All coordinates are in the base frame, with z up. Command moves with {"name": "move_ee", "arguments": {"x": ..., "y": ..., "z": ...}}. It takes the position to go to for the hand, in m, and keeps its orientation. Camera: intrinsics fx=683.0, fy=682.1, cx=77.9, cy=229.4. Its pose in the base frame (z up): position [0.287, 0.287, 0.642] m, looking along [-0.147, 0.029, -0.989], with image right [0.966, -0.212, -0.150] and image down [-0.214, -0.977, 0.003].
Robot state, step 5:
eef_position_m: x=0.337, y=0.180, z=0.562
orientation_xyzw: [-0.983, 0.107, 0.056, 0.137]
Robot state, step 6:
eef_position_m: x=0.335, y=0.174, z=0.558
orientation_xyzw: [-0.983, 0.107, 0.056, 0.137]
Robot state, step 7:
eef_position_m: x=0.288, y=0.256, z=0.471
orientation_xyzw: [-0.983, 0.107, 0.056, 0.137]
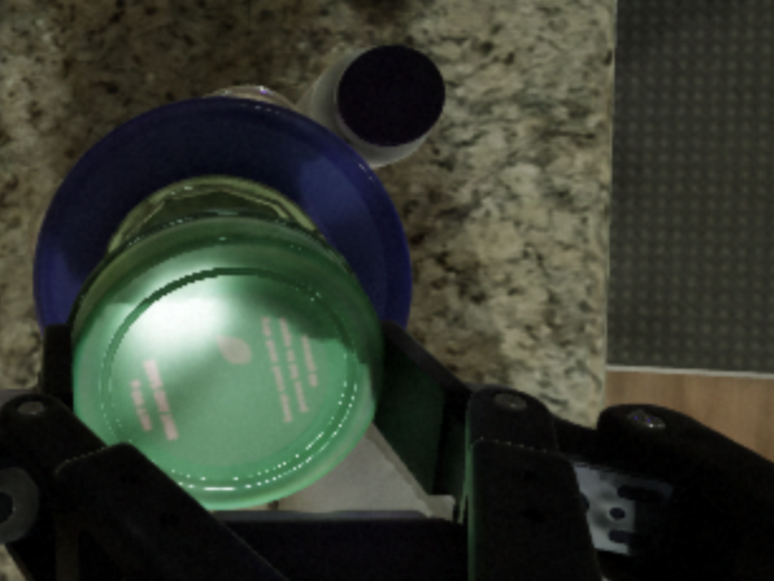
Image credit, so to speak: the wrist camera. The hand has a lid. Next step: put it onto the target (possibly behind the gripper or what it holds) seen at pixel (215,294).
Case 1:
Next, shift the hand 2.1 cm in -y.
{"name": "move_ee", "arguments": {"x": 0.288, "y": 0.235, "z": 0.471}}
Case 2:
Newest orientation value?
[-0.983, 0.107, 0.056, 0.137]
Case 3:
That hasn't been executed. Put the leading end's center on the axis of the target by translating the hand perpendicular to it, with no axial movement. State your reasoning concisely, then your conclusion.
Now at x=0.288, y=0.256, z=0.471
Move by x=0.004, y=0.010, z=0.000
x: 0.288 + 0.004 = 0.292
y: 0.256 + 0.010 = 0.266
z: 0.471 + 0.000 = 0.471
Answer: {"name": "move_ee", "arguments": {"x": 0.292, "y": 0.266, "z": 0.471}}
